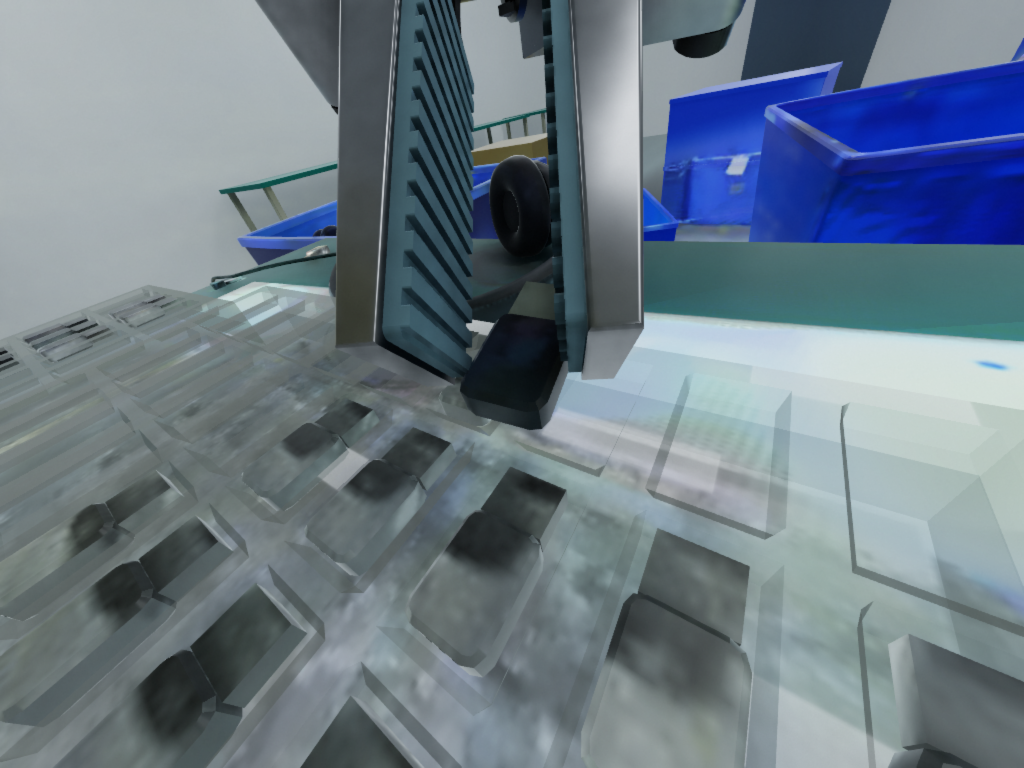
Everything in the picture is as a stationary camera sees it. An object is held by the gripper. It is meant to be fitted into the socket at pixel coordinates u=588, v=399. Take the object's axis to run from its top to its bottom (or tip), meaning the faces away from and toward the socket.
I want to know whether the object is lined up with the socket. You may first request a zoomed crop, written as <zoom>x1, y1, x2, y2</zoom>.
<zoom>350, 130, 830, 610</zoom>
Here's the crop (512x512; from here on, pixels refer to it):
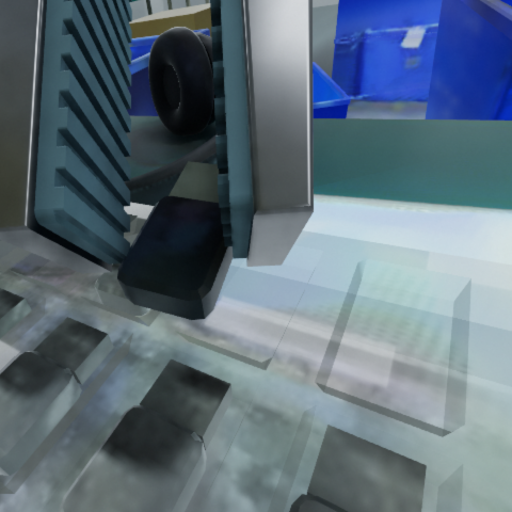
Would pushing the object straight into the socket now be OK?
Not yet. Tilt the object's top 13° farther from the camera, pivoting on its bottom. Roll it 8° clockwise, as seen from its top. Shift the object 0.0103 m right and 0.0076 m farther from the camera. Then push it straight in.
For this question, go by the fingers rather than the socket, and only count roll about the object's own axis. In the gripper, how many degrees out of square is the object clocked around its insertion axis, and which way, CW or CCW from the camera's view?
18° CW
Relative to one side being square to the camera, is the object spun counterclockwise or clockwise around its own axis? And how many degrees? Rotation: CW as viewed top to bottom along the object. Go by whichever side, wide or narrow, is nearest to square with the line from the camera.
Clockwise, 26°
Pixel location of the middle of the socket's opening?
(254, 287)
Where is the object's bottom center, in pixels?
(195, 245)
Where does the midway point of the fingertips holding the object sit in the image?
(161, 221)
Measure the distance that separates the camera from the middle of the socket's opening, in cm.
8.0 cm
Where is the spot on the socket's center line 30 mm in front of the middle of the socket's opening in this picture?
(248, 153)
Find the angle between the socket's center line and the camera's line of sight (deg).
47°
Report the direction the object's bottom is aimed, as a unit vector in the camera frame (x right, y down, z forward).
[0.15, 0.60, 0.79]
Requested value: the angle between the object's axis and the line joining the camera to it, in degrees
42°
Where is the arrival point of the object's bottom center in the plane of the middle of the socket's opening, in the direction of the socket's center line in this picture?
(207, 317)
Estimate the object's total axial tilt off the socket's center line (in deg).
13°
